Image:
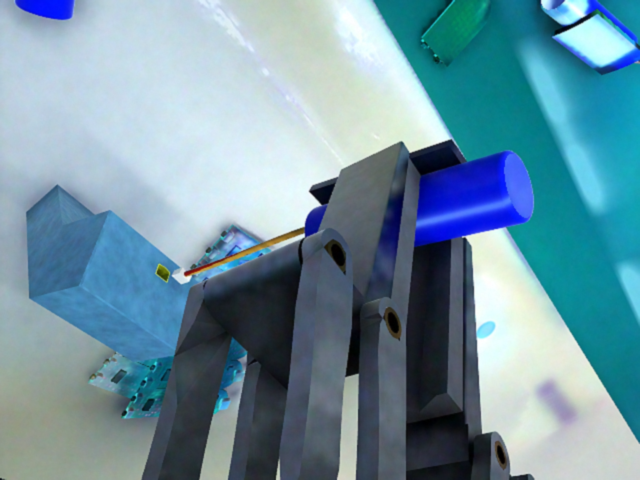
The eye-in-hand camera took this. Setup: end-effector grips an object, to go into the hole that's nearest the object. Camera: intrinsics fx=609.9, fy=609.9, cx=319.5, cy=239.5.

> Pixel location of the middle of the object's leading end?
(177, 276)
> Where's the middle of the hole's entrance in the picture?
(163, 272)
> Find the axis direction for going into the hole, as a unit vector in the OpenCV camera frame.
[-0.87, 0.21, 0.45]
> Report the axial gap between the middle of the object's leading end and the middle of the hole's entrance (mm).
5.5 mm
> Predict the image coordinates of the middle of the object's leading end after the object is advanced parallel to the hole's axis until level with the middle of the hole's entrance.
(167, 279)
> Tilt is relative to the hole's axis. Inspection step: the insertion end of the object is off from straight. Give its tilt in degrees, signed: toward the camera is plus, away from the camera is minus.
-12.0°
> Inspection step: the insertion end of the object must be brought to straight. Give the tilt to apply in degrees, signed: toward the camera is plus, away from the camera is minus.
12.0°
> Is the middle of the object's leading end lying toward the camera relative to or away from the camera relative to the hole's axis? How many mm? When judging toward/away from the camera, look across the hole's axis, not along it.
Away, 1.7 mm
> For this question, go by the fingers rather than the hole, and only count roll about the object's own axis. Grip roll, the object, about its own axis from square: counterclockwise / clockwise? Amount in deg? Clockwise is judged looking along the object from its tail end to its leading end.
Counterclockwise, 1.7 deg
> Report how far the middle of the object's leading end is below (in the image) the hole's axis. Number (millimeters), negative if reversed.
+3.1
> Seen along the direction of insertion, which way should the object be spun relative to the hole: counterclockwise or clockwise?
It should be spun counterclockwise.
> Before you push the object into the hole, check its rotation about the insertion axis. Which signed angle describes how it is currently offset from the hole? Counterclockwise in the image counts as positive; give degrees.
-10.3°
